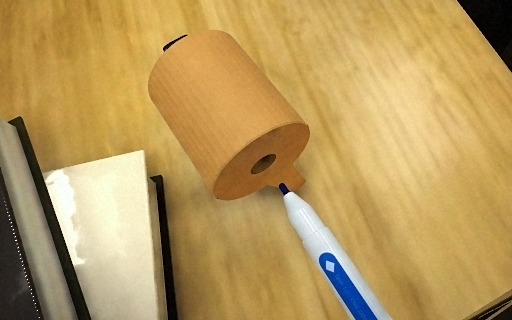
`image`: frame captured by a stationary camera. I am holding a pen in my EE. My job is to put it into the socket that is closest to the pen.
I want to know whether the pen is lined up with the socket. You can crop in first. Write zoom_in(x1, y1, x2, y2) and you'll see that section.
zoom_in(200, 120, 360, 280)
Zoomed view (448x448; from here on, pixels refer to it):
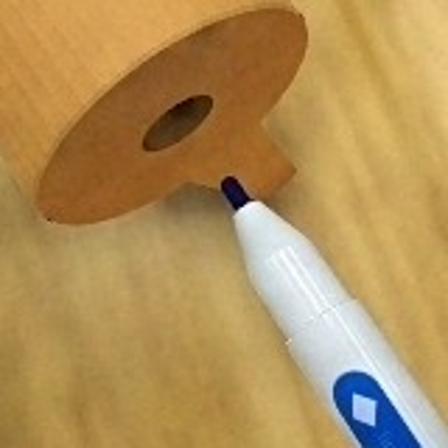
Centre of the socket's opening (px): (177, 123)
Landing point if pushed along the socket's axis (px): (174, 111)
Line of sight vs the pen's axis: 68.8°
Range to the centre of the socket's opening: 14.6 cm
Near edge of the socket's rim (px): (167, 110)
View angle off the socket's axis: 68.0°
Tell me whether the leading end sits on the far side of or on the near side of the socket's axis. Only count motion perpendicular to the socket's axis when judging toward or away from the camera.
Near side
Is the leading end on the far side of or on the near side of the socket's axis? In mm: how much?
Near side, 4 mm
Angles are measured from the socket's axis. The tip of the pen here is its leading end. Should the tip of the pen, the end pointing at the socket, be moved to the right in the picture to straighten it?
No
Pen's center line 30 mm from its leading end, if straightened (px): (372, 375)
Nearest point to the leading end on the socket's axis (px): (226, 190)
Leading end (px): (225, 179)
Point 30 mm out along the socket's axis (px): (311, 303)
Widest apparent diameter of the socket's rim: 85 px
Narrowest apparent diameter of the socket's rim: 32 px
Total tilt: 4.0°
